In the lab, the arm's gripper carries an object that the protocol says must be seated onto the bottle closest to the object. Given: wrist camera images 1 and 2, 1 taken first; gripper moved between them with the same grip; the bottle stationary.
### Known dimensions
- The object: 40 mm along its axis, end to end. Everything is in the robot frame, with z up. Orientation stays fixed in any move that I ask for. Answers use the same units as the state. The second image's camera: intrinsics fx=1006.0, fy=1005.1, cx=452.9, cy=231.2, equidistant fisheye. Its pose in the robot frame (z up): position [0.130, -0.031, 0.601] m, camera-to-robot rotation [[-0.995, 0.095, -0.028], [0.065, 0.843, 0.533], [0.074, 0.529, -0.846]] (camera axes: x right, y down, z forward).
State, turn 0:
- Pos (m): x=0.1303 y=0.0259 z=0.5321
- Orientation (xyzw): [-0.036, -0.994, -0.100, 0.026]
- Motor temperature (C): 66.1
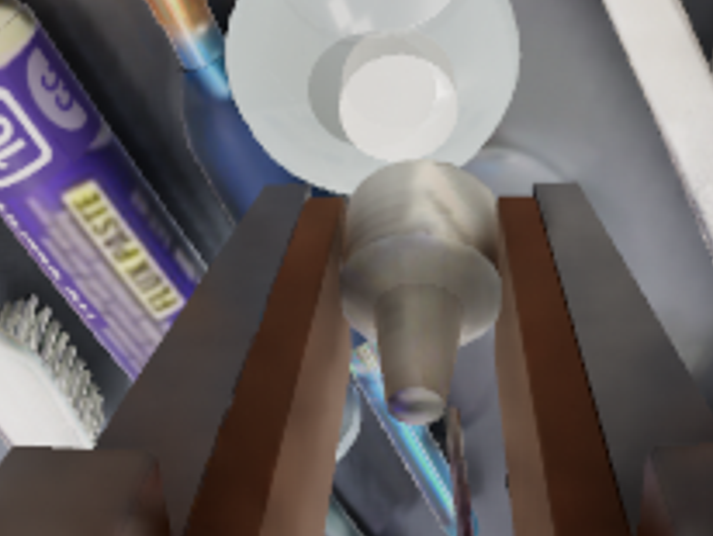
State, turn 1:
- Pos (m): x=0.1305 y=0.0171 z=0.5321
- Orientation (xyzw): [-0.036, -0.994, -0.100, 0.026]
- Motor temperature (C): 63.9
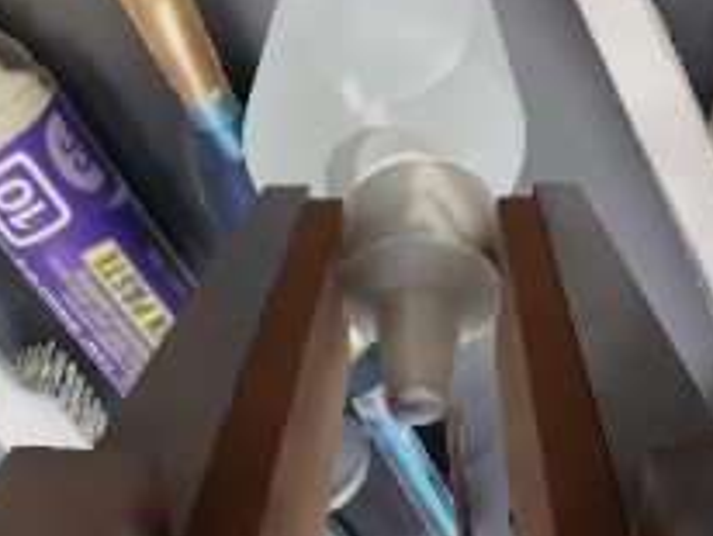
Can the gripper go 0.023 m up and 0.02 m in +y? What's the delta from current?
x=0.0000 y=0.0200 z=0.0230
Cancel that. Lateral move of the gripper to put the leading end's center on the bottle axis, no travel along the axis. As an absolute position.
x=0.1313 y=0.0168 z=0.5321
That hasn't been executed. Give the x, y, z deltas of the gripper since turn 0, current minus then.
x=0.0002 y=-0.0088 z=0.0000
